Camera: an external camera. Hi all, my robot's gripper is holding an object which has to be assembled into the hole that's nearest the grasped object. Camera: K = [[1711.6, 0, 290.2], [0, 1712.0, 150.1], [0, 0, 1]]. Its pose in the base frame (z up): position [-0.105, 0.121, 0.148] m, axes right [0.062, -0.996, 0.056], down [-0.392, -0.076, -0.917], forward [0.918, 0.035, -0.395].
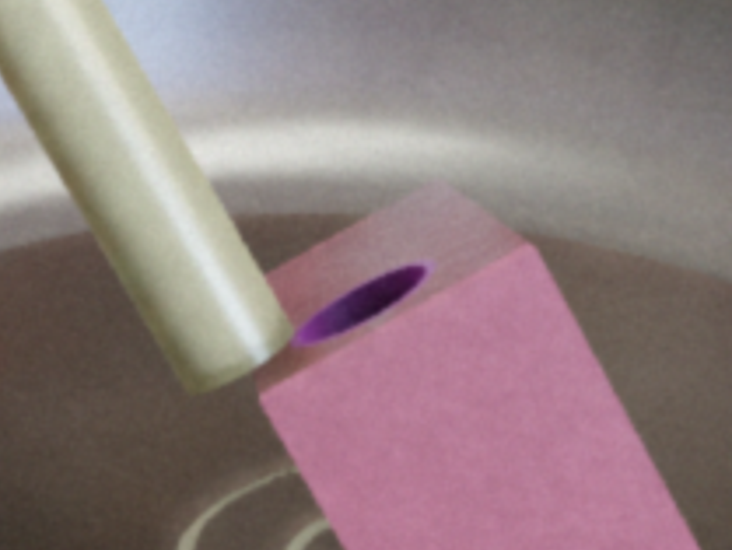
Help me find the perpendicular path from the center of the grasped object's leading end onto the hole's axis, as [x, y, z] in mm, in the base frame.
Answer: [2.1, -9.1, 5.6]
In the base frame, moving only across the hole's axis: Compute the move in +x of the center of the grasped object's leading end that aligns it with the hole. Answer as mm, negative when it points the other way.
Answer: 2.1
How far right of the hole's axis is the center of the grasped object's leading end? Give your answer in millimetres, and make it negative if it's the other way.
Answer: -10.8
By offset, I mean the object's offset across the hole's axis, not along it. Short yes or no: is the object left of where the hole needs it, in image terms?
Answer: Yes
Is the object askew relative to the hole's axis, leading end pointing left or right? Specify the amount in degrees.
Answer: 0°
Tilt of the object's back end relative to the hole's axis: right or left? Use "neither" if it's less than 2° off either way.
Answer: neither
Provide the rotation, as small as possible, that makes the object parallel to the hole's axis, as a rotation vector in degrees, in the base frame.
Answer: [1, 0, 0]
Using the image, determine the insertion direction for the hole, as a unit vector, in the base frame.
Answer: [-0.19, -0.54, -0.82]
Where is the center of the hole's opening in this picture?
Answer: (362, 303)
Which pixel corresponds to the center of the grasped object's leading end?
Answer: (240, 360)
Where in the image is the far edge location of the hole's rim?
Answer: (352, 290)
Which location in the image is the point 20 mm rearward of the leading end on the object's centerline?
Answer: (115, 147)
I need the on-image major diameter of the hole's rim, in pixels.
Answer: 146
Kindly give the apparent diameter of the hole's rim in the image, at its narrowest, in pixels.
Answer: 33
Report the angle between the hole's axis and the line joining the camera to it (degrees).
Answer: 77
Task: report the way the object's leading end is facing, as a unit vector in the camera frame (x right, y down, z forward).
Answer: [0.49, 0.86, 0.12]
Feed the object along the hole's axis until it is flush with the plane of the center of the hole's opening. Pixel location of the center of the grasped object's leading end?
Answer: (244, 367)
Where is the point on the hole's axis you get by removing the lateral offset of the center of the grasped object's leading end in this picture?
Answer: (358, 296)
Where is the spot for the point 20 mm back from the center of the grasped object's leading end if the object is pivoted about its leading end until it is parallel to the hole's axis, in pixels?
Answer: (117, 146)
